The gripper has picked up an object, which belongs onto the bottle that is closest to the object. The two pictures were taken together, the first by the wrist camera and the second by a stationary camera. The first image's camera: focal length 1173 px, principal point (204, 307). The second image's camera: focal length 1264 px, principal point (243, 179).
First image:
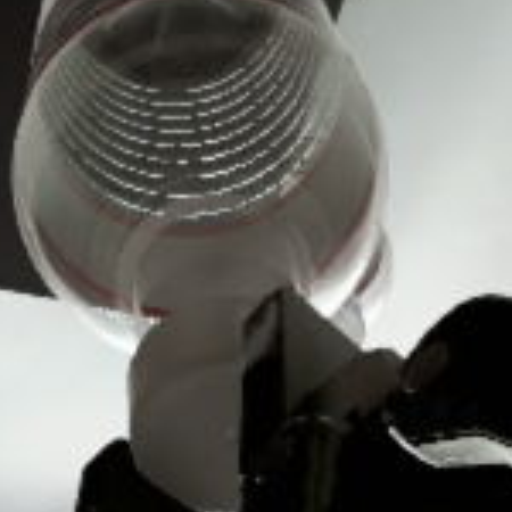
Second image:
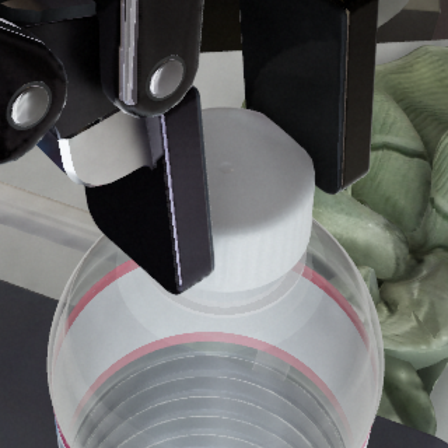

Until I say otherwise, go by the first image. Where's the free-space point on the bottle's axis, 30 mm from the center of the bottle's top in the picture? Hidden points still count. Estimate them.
(230, 404)

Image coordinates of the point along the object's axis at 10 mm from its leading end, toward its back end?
(231, 425)

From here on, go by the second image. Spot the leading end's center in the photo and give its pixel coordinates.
(224, 221)

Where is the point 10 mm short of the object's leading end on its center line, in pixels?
(225, 179)

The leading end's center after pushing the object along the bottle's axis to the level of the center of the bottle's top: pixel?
(221, 277)

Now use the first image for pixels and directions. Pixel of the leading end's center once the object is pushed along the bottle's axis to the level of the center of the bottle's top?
(219, 327)

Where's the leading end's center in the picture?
(226, 383)

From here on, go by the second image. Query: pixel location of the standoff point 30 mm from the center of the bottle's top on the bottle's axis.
(228, 122)

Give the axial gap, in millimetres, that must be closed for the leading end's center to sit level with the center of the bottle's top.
15 mm

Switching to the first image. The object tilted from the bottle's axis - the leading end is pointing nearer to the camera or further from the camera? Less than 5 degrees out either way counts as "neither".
neither

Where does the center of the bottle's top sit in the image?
(215, 285)

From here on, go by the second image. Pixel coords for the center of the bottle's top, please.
(223, 243)

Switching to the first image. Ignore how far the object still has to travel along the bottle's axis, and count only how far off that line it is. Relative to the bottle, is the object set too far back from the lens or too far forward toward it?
Too far back from the lens, 7 mm.
